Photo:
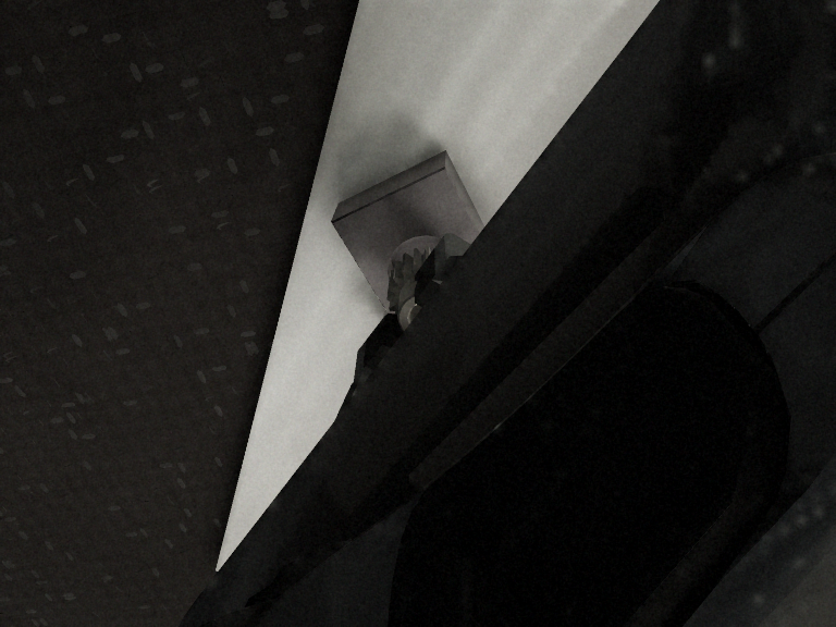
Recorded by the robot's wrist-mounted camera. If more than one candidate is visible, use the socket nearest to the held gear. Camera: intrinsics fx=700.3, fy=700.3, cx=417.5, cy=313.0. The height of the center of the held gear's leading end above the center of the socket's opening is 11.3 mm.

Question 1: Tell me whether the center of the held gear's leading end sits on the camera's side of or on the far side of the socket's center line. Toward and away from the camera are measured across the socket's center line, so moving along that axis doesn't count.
Camera's side
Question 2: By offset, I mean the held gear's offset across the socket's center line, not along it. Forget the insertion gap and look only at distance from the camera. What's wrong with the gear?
Too close to the camera.
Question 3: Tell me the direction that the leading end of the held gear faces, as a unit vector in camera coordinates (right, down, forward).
[0.02, -0.51, 0.86]
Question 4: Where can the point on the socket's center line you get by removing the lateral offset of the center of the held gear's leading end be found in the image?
(425, 289)
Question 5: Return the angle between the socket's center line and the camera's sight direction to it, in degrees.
27
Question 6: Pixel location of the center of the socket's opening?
(426, 271)
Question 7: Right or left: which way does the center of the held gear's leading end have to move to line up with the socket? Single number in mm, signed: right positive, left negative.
-0.6
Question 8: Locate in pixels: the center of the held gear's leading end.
(427, 281)
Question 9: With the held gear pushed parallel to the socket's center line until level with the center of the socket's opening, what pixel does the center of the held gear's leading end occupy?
(429, 264)
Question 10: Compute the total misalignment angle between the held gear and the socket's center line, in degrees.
2
